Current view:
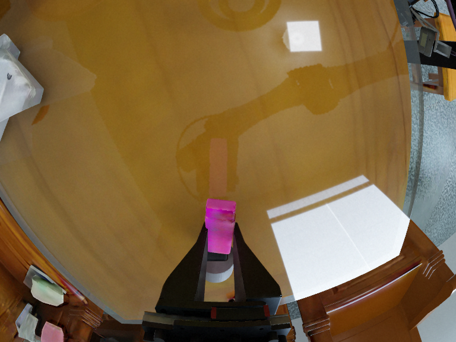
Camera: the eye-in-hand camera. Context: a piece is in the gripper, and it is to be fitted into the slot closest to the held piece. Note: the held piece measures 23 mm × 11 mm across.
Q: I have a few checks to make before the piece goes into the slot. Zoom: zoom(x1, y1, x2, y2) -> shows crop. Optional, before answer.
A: zoom(160, 180, 260, 280)
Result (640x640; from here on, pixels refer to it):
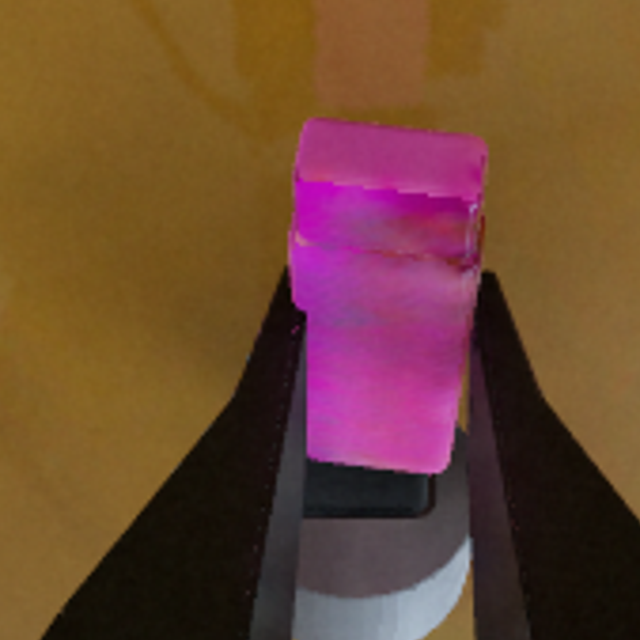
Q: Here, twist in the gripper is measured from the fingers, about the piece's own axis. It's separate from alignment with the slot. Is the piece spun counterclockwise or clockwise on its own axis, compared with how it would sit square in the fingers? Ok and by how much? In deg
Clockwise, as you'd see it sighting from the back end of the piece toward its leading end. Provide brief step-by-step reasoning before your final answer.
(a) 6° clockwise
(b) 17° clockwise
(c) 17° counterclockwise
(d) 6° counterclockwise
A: Across its leading end, its midline runs from (307, 432) to (447, 449)
Square in the fingers, that would run from (306, 439) to (447, 442)
So it's rolled about 6° clockwise
Answer: a
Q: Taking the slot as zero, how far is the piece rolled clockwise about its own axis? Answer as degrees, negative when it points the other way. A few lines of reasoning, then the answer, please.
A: Across its leading end, its midline runs from (307, 432) to (447, 449)
Matched to the slot, that would run from (306, 441) to (447, 441)
So it's rolled about 8° clockwise
Answer: +8
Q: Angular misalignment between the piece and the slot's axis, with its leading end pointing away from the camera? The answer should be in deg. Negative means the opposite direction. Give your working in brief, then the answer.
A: If it were straight, the piece would be seen about 26° from end-on
It's seen about 24° from end-on
Its back end leans 26 - 24 = 2° closer to the camera, so its leading end points farther from the camera
Answer: +2
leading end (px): (377, 441)
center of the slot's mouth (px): (354, 482)
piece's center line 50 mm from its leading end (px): (385, 284)
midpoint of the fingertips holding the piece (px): (390, 347)
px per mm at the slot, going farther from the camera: 5.4
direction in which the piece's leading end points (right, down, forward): [-0.06, 0.70, 0.71]
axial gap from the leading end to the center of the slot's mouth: 12.0 mm
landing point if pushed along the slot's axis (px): (376, 473)
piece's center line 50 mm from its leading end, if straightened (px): (383, 270)
